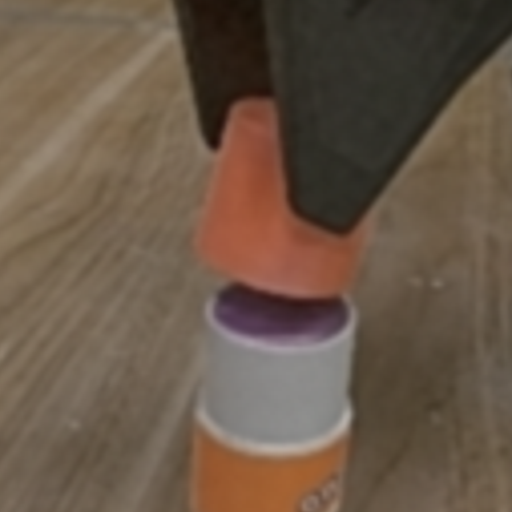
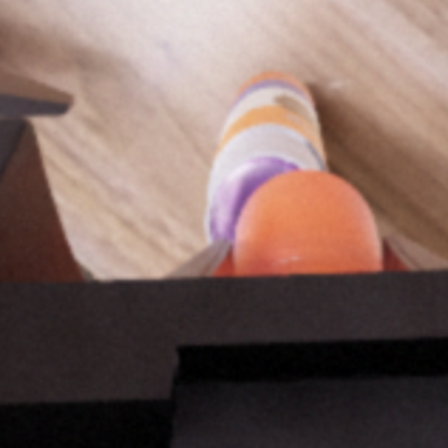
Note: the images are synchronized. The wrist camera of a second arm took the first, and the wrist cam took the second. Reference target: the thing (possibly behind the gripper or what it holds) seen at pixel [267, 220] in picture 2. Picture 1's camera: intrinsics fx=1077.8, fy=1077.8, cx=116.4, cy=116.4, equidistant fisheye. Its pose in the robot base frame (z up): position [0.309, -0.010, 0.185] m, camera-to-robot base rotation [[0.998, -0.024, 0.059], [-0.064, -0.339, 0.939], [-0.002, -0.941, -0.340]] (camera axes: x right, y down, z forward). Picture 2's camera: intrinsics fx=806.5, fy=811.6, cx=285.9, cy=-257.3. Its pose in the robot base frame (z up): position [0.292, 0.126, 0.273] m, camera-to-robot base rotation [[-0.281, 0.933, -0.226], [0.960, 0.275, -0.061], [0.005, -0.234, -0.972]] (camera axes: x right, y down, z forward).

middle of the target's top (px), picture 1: (281, 309)
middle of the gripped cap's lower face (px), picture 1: (273, 262)
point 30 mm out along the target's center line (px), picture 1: (293, 136)
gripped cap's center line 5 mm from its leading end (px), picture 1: (281, 234)
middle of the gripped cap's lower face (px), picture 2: (306, 240)
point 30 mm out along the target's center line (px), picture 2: (264, 284)
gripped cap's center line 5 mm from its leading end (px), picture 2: (306, 257)
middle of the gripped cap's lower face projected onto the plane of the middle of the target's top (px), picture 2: (305, 232)
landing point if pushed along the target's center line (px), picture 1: (271, 286)
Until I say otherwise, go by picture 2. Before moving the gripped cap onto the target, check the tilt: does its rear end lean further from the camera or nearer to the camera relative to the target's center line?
further
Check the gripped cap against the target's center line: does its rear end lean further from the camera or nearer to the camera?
further
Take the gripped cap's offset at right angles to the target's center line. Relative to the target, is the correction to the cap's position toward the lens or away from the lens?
Toward the lens
